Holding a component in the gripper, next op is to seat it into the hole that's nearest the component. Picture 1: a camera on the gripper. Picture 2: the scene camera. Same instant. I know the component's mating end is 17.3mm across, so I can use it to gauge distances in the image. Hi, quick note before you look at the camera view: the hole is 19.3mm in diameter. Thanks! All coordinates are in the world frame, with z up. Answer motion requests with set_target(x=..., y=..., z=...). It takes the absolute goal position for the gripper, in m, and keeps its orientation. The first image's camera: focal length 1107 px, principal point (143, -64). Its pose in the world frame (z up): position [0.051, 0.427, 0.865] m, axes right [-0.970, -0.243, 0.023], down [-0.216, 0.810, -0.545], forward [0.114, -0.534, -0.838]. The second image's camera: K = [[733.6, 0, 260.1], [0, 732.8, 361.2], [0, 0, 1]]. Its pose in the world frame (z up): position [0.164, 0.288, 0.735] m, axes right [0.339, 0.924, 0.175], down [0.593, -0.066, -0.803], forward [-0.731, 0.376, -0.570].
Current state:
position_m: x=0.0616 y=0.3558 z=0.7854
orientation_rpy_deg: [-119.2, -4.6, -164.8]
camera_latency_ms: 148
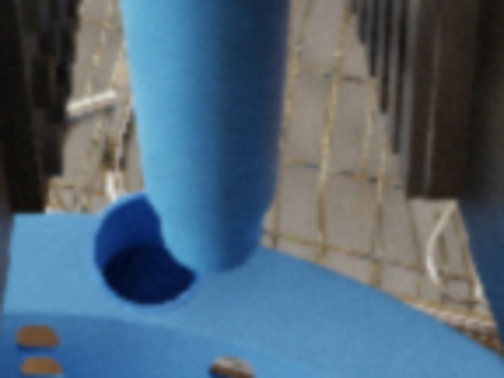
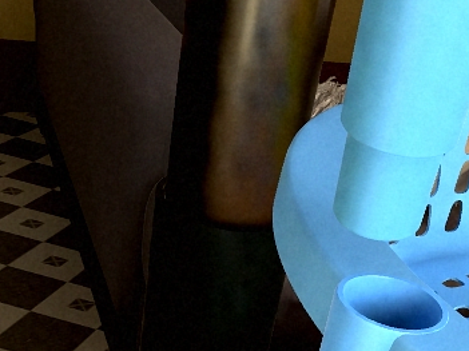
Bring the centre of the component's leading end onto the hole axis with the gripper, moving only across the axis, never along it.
set_target(x=0.0717, y=0.3583, z=0.7854)
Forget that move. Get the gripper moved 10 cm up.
set_target(x=0.0616, y=0.3558, z=0.8854)
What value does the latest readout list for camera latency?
148 ms
